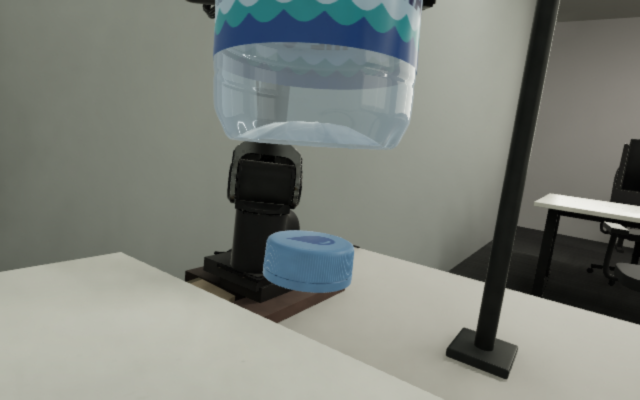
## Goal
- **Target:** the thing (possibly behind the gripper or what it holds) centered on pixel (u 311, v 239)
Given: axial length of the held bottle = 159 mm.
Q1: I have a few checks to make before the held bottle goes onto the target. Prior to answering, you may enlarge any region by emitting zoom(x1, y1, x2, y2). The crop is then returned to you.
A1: zoom(170, 0, 490, 320)
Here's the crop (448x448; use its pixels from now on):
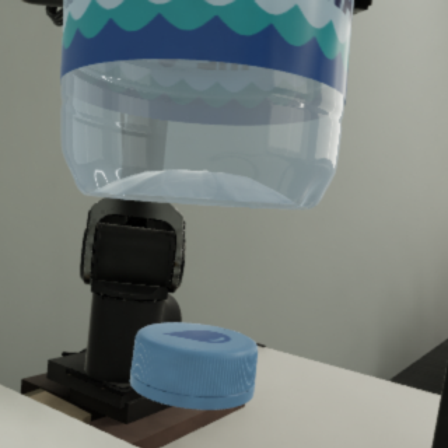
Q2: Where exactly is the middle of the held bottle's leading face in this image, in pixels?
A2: (197, 202)
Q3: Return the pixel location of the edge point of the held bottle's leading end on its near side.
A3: (195, 198)
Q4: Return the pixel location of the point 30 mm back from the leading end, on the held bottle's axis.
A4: (205, 73)
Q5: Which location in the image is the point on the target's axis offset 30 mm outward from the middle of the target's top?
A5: (211, 216)
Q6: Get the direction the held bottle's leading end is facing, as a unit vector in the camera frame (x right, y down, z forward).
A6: [-0.07, 0.99, 0.11]
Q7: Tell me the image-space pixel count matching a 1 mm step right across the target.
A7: 4.0
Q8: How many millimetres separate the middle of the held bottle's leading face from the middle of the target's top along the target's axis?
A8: 32.8 mm
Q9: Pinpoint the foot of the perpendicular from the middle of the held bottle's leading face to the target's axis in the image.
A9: (213, 204)
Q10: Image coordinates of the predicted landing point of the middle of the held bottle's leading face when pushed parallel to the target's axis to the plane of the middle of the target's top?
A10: (182, 335)
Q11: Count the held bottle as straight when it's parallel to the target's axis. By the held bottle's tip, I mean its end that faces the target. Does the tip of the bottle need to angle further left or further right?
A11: Further left
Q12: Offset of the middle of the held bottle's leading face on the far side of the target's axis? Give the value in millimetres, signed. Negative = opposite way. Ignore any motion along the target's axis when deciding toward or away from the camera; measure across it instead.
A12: -1.8
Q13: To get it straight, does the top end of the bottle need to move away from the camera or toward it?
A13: Toward
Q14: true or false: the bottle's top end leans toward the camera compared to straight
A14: false
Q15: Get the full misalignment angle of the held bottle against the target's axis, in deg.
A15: 3 degrees
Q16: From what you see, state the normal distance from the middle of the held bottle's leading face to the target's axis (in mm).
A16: 4.3 mm
